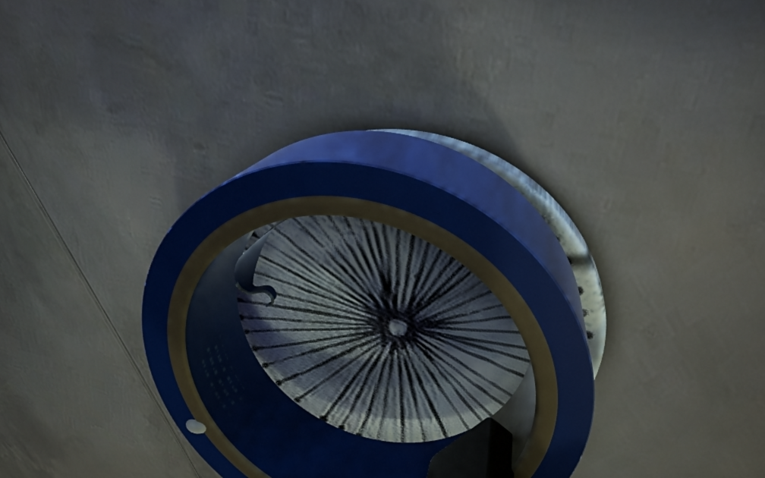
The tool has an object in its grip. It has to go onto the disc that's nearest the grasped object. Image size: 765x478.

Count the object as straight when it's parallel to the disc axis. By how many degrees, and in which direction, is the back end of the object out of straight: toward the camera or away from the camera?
3°, toward the camera
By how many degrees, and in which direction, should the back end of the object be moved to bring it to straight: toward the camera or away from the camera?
3°, away from the camera
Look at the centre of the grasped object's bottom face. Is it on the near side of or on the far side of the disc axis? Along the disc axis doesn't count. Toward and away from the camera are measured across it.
near side
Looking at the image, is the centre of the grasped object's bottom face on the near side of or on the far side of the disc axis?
near side
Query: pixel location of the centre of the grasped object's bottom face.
(376, 323)
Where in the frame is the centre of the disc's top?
(396, 325)
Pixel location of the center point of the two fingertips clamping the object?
(498, 470)
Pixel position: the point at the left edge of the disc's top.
(223, 248)
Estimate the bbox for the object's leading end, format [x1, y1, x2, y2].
[201, 130, 581, 472]
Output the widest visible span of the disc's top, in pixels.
395
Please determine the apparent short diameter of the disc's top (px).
316
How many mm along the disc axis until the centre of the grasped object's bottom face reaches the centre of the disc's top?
11.1 mm
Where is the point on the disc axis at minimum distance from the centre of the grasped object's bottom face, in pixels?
(386, 351)
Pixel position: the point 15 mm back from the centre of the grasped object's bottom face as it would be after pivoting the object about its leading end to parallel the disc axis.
(358, 362)
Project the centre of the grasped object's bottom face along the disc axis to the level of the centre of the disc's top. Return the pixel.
(387, 299)
